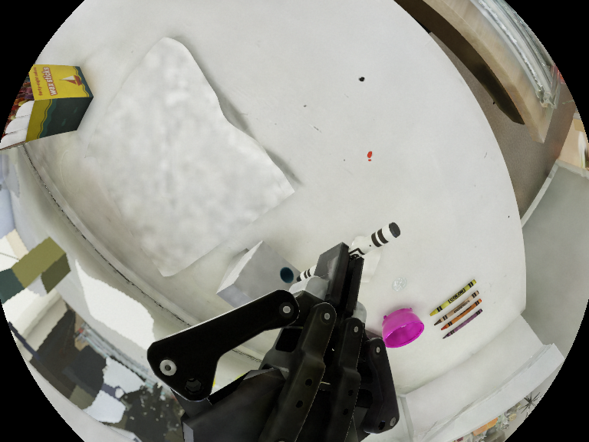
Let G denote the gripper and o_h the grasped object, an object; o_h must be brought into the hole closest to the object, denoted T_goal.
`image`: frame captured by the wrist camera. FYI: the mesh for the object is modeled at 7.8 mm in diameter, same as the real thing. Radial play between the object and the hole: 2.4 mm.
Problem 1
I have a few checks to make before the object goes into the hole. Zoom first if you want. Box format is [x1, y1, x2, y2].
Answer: [250, 250, 350, 350]
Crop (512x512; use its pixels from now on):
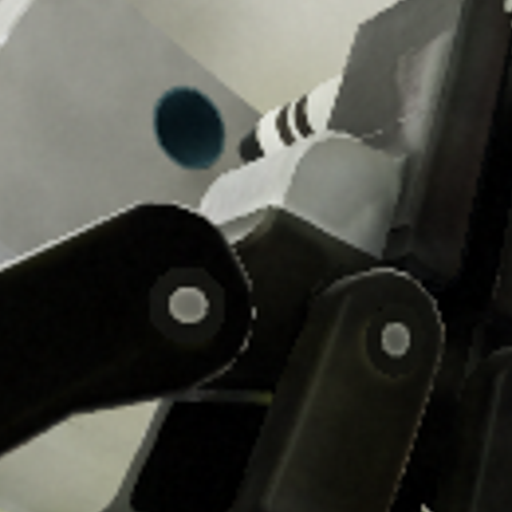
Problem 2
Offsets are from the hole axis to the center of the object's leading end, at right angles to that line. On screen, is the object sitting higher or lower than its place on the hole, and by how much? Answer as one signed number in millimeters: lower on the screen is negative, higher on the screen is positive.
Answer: -7 mm
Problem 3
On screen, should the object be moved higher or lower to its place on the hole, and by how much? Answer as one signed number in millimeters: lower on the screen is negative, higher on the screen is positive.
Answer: +7 mm
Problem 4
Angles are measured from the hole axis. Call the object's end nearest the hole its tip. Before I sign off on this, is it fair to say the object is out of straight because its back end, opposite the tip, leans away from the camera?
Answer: No
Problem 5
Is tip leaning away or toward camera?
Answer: away
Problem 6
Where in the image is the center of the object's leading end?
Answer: x=248, y=152
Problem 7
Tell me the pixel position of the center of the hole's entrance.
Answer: x=189, y=127
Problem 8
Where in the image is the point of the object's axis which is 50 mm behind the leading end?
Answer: x=479, y=38
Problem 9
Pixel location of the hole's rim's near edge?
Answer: x=159, y=140
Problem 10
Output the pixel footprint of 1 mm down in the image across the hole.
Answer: 6.4
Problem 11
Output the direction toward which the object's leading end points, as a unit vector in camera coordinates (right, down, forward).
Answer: [-0.51, 0.46, 0.72]
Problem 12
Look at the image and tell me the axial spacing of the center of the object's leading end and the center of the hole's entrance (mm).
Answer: 11 mm
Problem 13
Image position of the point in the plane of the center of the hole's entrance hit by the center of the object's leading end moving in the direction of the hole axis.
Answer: x=208, y=168
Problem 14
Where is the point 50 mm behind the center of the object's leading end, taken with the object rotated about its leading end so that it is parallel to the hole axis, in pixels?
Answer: x=504, y=39
